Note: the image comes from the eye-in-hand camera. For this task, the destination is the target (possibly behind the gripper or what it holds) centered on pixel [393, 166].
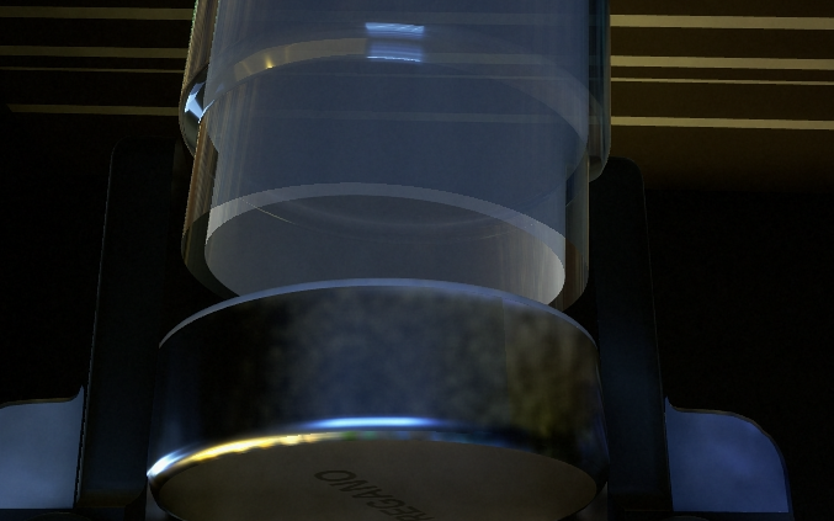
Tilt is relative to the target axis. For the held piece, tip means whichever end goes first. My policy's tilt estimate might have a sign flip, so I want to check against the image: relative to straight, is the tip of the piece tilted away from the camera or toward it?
The tip is tilted away from the camera.
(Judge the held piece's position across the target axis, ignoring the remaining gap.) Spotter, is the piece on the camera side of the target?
No
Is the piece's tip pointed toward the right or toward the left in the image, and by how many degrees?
Toward the left, 4°
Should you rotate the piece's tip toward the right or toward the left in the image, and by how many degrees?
Toward the right, 4°
